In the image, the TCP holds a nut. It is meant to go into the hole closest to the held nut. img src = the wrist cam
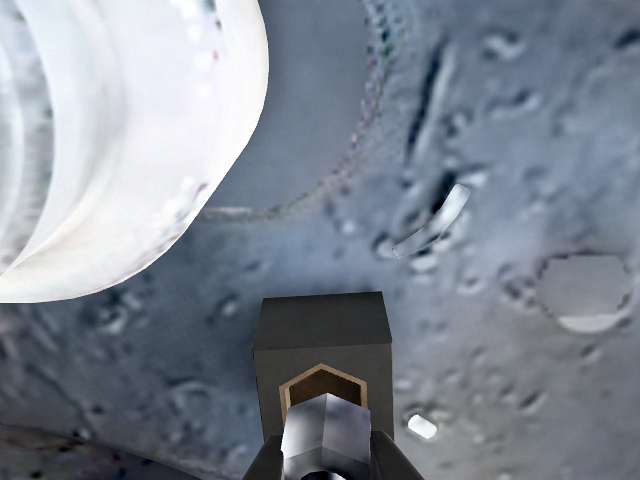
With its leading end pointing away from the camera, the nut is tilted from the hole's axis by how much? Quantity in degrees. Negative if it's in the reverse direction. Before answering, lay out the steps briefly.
If it were straight, the nut would be seen about 39° from end-on
It's seen about 52° from end-on
Its tail end leans 52 - 39 = 13° farther from the camera, so its leading end points closer to the camera
Answer: -13
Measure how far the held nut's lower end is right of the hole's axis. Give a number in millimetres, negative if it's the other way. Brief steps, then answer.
Leading end at (329, 424), hole at (324, 405)
Gap along the axis ≈ 16.3 mm
Pushed straight in, it lands at (329, 373)
Its miss has a component of 5.2 px right
Scale that way ≈ 4.73 px/mm
Offset = 5.2 / 4.73 = 1.1 mm
Answer: 1.1
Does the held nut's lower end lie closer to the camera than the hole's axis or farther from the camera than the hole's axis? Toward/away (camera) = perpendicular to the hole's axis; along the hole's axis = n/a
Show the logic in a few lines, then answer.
Leading end at (329, 424), hole at (324, 405)
Gap along the axis ≈ 16.3 mm
Pushed straight in, it lands at (329, 373)
Its miss has a component of 31.5 px closer to the camera
Scale that way ≈ 3.98 px/mm
Offset = 31.5 / 3.98 = 7.9 mm
Answer: closer
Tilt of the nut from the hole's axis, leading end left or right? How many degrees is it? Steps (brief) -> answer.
Leading end at (329, 424)
10 mm back along its center line: (325, 473)
If it were straight, that would be at (330, 464)
The difference has a component of 5.1 px left
At about 5.99 px/mm, that's 5.1 / 5.99 = 0.9 mm
Its tail end leans asin(0.9 / 10) = 5° that way, so its leading end points right
Answer: right, 5°
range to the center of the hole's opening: 12.7 cm
